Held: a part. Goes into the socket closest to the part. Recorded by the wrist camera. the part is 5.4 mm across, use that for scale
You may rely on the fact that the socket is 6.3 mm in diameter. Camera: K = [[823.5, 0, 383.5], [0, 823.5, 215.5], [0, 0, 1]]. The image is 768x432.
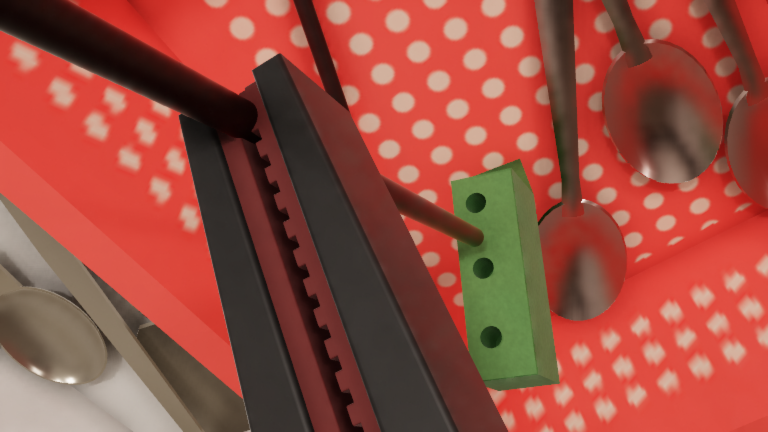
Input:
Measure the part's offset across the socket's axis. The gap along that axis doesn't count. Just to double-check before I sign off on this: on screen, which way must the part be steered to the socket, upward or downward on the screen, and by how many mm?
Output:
Downward, 6 mm

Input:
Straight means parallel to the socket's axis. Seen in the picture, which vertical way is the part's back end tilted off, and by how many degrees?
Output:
Down, 8°

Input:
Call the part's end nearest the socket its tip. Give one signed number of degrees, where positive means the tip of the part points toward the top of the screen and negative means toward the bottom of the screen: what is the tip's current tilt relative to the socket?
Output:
8

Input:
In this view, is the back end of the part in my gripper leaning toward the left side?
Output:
No

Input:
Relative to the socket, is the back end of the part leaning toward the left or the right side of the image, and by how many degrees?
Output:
Toward the right side, 3 degrees

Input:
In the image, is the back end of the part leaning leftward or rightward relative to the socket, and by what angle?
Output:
Rightward, 3°

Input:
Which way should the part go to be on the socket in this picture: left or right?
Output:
left
